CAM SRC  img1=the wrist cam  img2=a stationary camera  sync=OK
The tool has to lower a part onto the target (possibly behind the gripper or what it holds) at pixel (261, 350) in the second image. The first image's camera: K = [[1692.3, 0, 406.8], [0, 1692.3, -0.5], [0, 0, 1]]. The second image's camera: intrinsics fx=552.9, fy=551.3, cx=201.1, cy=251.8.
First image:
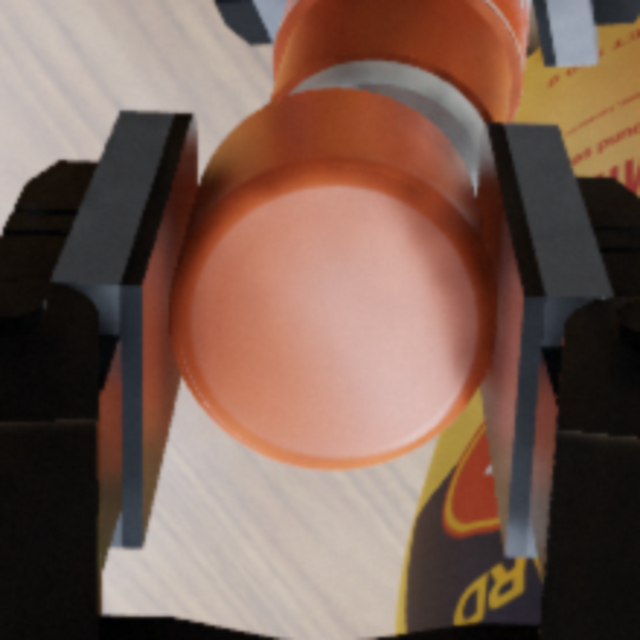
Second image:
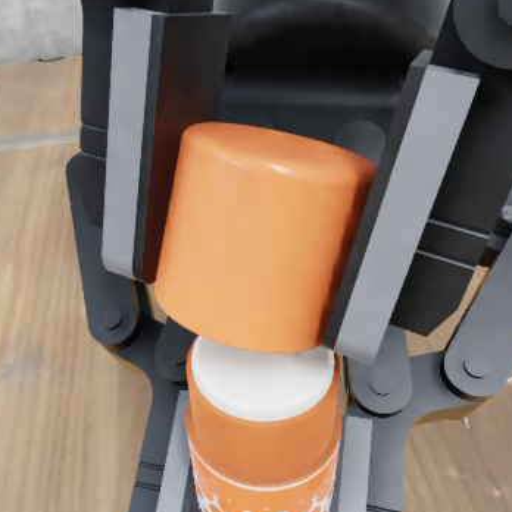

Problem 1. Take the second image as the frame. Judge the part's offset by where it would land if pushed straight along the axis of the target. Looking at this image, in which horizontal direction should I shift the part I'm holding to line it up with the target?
To the right.

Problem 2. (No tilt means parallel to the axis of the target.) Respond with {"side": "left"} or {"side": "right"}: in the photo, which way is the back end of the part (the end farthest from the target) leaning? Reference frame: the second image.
{"side": "right"}

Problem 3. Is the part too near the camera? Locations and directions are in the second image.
No

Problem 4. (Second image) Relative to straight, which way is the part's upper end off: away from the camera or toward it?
Its upper end is off away from the camera.
